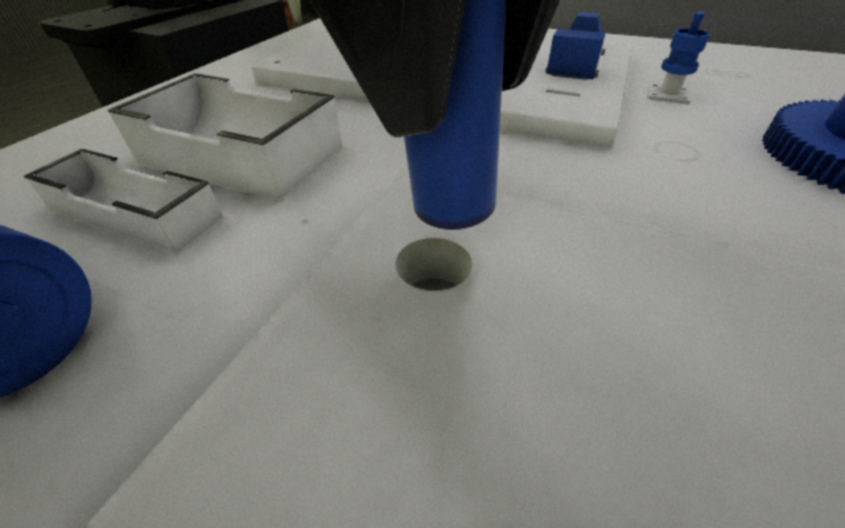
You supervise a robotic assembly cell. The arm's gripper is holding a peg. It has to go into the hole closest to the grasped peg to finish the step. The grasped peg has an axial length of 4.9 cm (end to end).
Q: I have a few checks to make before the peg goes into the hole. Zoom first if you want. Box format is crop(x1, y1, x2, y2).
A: crop(290, 0, 630, 340)
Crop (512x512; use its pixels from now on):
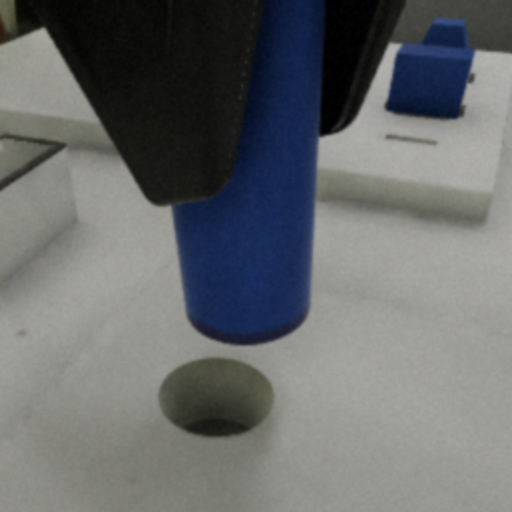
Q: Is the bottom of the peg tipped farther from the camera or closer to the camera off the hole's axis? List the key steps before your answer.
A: If it were straight, the peg would be seen about 55° from end-on
It's seen about 52° from end-on
Its top leans 55 - 52 = 3° closer to the camera, so its bottom points farther from the camera
Answer: farther
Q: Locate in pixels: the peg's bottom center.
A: [247, 306]
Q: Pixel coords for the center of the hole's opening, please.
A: [216, 394]
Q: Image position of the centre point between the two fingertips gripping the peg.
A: [259, 163]
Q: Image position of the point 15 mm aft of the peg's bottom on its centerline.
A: [243, 201]
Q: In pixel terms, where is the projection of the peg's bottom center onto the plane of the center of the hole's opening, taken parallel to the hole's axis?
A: [243, 392]
